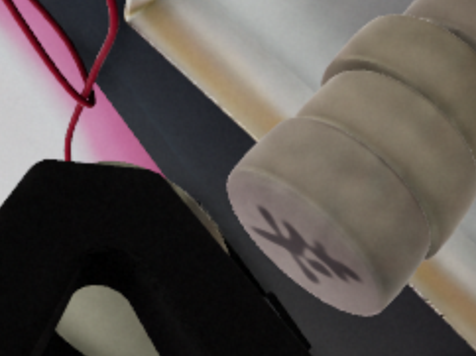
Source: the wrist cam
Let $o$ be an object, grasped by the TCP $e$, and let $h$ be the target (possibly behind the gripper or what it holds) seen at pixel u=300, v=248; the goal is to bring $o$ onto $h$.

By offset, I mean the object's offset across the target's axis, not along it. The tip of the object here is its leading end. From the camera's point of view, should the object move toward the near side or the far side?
Toward the near side.

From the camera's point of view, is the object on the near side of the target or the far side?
The far side.

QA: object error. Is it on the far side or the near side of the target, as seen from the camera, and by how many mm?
Far side, 3 mm

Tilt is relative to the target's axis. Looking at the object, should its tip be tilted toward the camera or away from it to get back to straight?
toward

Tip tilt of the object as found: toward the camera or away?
As found, the tip is tilted 27° away from the camera.

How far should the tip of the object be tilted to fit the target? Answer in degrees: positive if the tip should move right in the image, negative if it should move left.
+3°

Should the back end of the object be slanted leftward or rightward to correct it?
It should be slanted leftward.

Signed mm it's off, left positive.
14 mm
